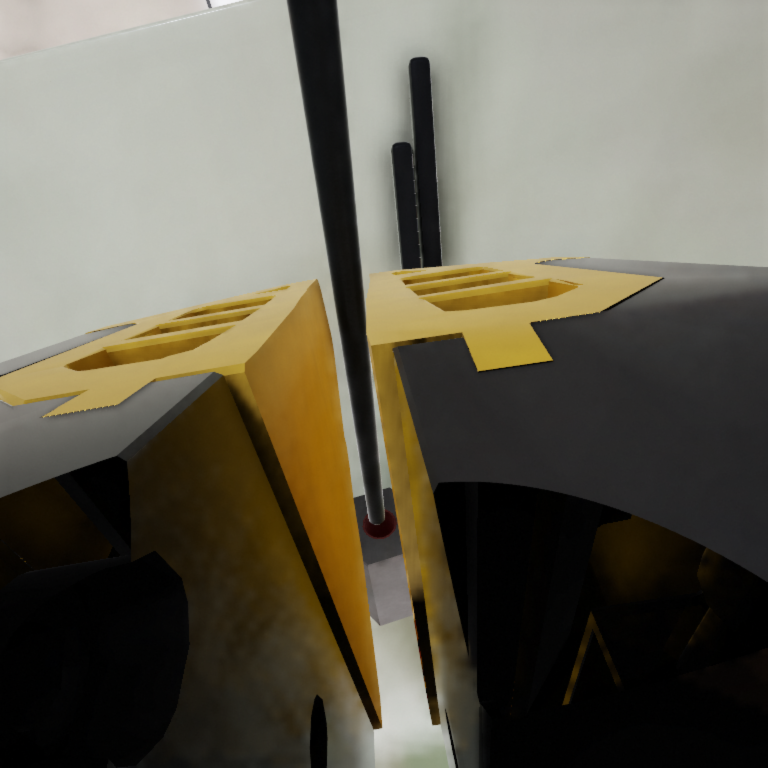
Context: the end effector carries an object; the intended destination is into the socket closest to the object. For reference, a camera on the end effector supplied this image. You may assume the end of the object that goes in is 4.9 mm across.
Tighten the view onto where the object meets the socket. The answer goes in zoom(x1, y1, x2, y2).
zoom(310, 430, 470, 590)
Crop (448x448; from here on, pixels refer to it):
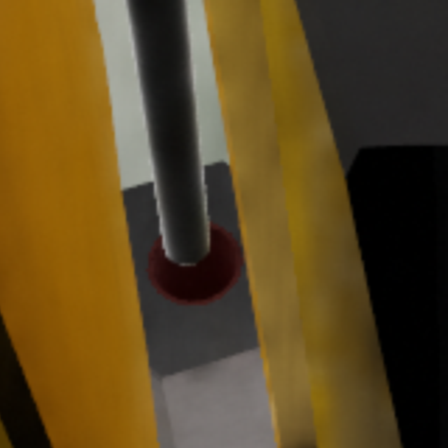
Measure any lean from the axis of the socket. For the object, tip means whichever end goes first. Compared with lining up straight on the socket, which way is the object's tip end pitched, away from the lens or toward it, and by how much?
Toward the lens, 4.7°
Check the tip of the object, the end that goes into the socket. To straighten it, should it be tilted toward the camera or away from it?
Away from it
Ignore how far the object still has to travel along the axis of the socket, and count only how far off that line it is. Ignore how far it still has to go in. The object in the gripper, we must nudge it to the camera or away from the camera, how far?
Away from the camera, 5.1 mm.
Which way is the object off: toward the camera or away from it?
Toward the camera, 5.1 mm.
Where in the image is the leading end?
(188, 253)
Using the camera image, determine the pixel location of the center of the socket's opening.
(194, 262)
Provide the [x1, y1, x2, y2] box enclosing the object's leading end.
[165, 234, 210, 272]
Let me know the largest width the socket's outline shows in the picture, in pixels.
86
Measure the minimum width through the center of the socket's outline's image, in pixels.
76
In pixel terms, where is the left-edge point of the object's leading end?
(165, 256)
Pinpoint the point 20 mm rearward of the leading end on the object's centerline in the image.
(170, 112)
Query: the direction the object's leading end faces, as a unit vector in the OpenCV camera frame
[0.07, 0.79, 0.61]
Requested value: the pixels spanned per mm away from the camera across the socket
8.5
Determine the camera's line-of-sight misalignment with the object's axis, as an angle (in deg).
36.5
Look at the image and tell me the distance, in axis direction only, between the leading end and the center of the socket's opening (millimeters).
10.2
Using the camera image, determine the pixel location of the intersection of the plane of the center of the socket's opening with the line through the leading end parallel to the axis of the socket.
(196, 307)
